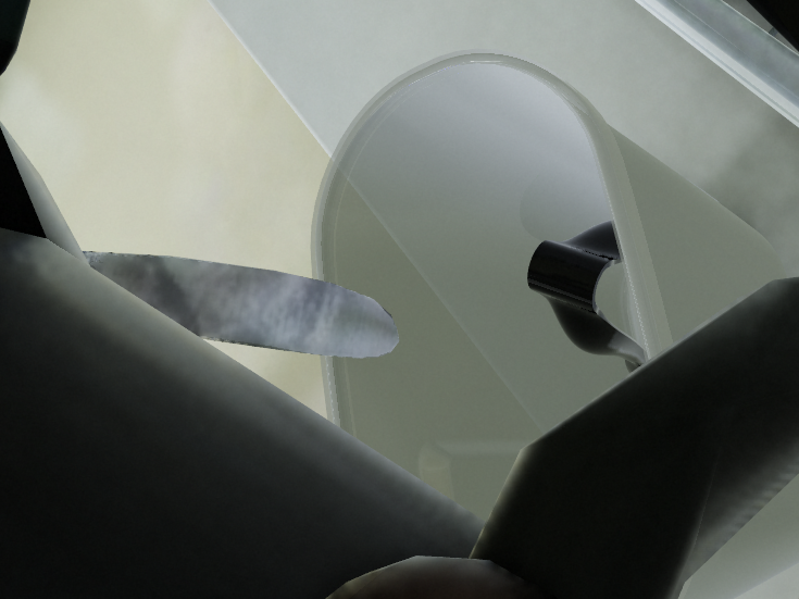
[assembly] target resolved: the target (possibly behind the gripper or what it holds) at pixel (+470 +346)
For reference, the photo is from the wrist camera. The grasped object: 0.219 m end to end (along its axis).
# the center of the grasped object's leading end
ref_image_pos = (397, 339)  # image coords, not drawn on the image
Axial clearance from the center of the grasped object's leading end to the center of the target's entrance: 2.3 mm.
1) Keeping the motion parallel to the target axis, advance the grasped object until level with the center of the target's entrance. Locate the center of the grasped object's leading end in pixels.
(402, 340)
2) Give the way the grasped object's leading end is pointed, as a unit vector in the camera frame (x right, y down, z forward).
[0.66, 0.21, 0.72]
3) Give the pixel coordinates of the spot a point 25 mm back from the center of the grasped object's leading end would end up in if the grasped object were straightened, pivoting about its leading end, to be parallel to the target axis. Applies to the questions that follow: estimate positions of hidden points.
(340, 331)
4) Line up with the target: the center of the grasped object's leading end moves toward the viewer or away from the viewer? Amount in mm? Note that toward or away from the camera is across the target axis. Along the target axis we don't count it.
toward, 22.2 mm
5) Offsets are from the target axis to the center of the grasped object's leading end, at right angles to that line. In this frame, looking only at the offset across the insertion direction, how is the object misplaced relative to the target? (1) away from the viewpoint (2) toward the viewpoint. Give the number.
1
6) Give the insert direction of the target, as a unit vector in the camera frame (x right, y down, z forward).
[0.60, 0.21, 0.77]
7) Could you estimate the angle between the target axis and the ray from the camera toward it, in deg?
32°
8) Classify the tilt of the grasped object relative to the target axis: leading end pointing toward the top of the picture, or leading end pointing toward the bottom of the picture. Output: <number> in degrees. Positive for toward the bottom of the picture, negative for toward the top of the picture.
0
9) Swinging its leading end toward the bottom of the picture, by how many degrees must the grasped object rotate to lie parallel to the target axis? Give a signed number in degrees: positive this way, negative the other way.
0
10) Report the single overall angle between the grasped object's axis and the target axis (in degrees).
5°
